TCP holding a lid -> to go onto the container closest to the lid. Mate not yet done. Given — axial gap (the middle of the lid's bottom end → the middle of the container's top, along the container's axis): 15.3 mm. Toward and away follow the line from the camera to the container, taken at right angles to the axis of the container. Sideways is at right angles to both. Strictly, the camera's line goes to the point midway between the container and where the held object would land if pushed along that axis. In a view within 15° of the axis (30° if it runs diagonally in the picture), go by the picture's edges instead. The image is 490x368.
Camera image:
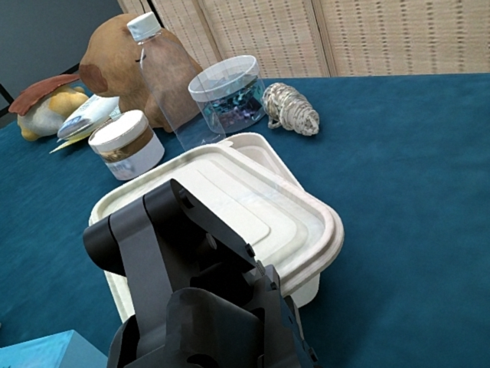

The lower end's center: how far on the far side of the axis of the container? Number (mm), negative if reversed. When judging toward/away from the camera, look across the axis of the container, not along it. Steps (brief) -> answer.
Lower end at (199, 220), container at (211, 207)
Gap along the axis ≈ 15.3 mm
Pushed straight on, it lands at (208, 234)
Its miss has a component of 21.8 px towards the camera
Scale that way ≈ 0.8 px/mm
Offset = 21.8 / 0.8 = 27.2 mm
Final answer: -27.2
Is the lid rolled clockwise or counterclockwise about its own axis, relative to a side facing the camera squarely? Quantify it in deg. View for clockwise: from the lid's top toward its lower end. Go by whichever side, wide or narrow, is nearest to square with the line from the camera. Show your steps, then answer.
Across its lower end, its midline runs from (105, 274) to (280, 173)
Square to the camera, that would run from (103, 264) to (287, 179)
So it's rolled about 9° counterclockwise
Final answer: counterclockwise, 9 degrees
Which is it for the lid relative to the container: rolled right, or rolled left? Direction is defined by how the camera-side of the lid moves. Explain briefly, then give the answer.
Across its lower end, its midline runs from (105, 274) to (280, 173)
Matched to the container, that would run from (103, 257) to (291, 183)
So it's rolled about 15° right
Final answer: right
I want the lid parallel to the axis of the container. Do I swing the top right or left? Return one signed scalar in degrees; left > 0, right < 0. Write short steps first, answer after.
Lower end at (199, 220)
10 mm back along its center line: (194, 208)
If it were straight, that would be at (192, 209)
The difference has a component of 1.7 px right
At about 1.51 px/mm, that's 1.7 / 1.51 = 1.1 mm
Its top leans asin(1.1 / 10) = 6° that way, so its lower end points left
Final answer: 6
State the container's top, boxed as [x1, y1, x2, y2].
[134, 133, 322, 328]
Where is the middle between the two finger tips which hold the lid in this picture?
(265, 299)
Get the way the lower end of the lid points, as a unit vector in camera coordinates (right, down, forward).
[0.27, 0.80, 0.54]
